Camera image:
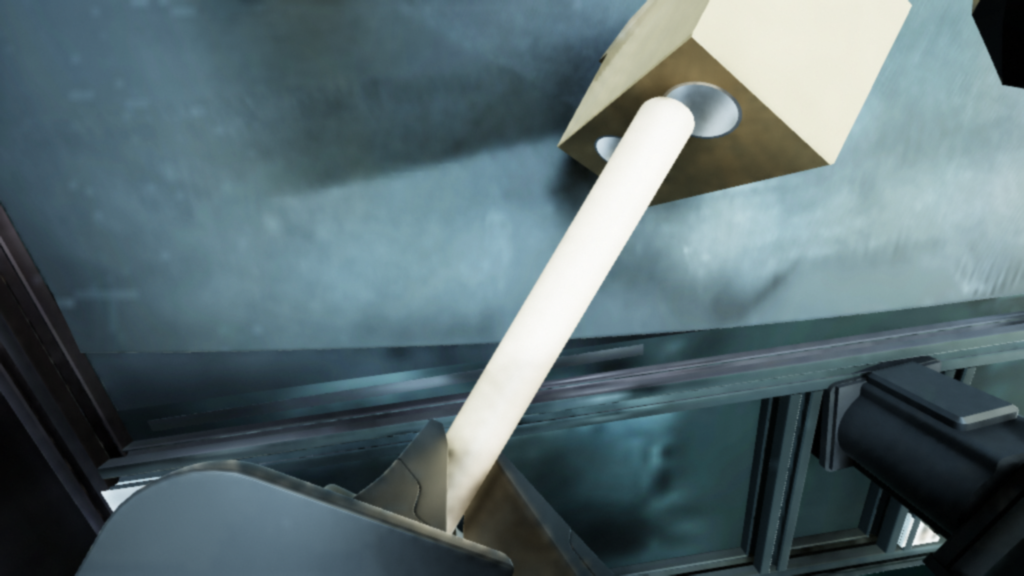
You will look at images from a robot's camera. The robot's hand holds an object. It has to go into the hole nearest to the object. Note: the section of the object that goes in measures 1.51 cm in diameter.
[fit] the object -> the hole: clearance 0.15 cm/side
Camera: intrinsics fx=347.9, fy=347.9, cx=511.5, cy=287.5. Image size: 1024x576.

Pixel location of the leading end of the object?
[669, 112]
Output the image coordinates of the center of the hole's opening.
[698, 112]
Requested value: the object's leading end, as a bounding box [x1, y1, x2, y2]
[644, 92, 697, 130]
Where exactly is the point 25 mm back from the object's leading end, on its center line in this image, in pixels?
[621, 196]
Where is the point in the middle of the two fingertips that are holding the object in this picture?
[450, 448]
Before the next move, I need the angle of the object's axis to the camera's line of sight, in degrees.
58°
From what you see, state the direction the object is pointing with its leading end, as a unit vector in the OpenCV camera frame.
[0.50, -0.87, -0.02]
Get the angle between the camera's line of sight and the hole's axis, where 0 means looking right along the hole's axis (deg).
53°
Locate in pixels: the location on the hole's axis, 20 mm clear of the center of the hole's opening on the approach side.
[662, 181]
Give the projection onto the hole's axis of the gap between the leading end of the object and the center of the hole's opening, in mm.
1.5 mm
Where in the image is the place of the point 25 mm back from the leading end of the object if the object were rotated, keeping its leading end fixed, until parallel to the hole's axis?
[625, 196]
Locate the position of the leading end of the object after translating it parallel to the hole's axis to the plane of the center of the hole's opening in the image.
[672, 107]
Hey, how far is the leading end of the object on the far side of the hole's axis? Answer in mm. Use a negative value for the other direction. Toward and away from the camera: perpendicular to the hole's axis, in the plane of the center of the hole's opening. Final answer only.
1.6
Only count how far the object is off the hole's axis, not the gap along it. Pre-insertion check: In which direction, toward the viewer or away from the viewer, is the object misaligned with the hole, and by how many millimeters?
Away from the viewer, 1.6 mm
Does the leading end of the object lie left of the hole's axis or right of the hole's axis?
left
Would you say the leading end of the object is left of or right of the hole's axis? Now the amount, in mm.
left, 6.4 mm
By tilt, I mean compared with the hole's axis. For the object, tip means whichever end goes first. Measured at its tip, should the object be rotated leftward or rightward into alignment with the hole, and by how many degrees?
Leftward, 2°
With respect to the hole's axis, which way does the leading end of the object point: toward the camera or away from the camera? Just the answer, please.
toward
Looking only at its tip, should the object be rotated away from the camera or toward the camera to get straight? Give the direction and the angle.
Away from the camera, 4°
